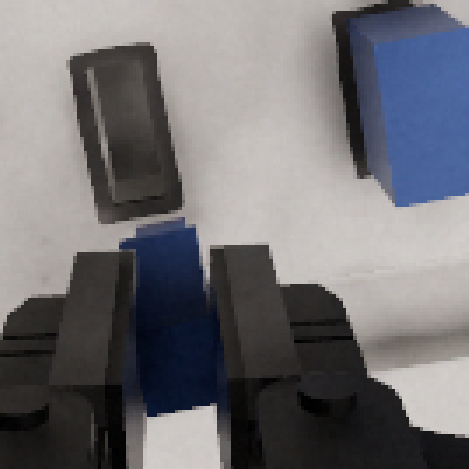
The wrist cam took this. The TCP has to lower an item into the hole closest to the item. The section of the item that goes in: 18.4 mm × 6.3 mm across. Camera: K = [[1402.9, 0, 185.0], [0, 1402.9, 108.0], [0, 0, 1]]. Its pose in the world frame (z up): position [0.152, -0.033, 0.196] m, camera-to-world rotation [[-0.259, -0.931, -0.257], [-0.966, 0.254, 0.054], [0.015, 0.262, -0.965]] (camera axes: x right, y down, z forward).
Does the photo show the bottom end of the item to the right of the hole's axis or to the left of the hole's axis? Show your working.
Leading end at (175, 291), hole at (126, 133)
Gap along the axis ≈ 17.1 mm
Pushed straight in, it lands at (174, 243)
Its miss has a component of 51.2 px right
Scale that way ≈ 7.4 px/mm
Offset = 51.2 / 7.4 = 6.9 mm
=> Right

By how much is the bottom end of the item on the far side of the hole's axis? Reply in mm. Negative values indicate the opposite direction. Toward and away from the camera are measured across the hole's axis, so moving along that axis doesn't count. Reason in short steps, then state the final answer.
Leading end at (175, 291), hole at (126, 133)
Gap along the axis ≈ 17.1 mm
Pushed straight in, it lands at (174, 243)
Its miss has a component of 107.8 px to the far side
Scale that way ≈ 7.02 px/mm
Offset = 107.8 / 7.02 = 15.4 mm
=> 15.4

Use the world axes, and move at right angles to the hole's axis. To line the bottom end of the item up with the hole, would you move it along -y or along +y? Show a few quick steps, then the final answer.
Move right ≈ -6.9 mm, along [-0.29, -0.96, 0.00]
Move to the far side ≈ -15.3 mm, along [-0.96, 0.29, 0.00]
y: -6.9 × -0.96 + -15.3 × 0.29 = 2.2 mm
=> +y

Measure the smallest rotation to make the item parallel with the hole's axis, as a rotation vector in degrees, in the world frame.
[-2, -5, 0]

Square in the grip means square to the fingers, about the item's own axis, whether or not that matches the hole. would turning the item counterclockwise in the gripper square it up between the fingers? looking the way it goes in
no

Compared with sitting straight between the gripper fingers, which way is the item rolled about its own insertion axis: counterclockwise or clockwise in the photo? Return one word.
counterclockwise

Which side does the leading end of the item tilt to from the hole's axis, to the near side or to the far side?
Far side

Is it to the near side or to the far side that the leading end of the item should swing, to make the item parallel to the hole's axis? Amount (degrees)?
Near side, 5°

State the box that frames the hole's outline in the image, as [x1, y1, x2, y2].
[85, 59, 166, 206]

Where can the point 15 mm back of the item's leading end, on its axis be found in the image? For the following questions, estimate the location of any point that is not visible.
(176, 331)

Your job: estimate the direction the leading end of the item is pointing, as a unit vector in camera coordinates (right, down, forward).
[-0.02, -0.18, 0.98]

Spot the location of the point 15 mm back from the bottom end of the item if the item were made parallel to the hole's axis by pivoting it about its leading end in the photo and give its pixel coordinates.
(176, 342)
